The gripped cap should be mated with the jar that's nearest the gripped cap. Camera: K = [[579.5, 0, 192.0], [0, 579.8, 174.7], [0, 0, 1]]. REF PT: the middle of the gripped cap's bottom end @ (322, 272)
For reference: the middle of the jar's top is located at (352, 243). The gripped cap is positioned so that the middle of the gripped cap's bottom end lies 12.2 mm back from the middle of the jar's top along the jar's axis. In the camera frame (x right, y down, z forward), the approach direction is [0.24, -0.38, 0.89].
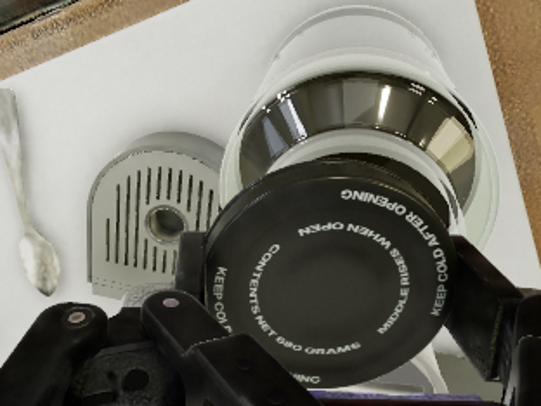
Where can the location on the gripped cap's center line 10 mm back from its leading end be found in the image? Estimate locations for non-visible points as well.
(329, 294)

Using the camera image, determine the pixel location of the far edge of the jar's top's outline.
(348, 331)

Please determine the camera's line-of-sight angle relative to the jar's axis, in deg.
28.9 degrees

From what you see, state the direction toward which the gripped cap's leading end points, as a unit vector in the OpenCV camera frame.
[0.02, -0.41, 0.91]

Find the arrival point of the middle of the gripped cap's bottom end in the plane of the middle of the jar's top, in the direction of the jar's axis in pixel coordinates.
(323, 250)

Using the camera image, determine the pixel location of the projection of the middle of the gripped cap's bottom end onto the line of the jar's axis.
(352, 266)

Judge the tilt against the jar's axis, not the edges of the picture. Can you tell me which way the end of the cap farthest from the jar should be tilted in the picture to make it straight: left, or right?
Left

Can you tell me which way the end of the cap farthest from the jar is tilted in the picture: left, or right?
Right

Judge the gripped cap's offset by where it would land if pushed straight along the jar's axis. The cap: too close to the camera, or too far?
Too far

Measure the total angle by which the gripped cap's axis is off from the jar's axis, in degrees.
12.6 degrees
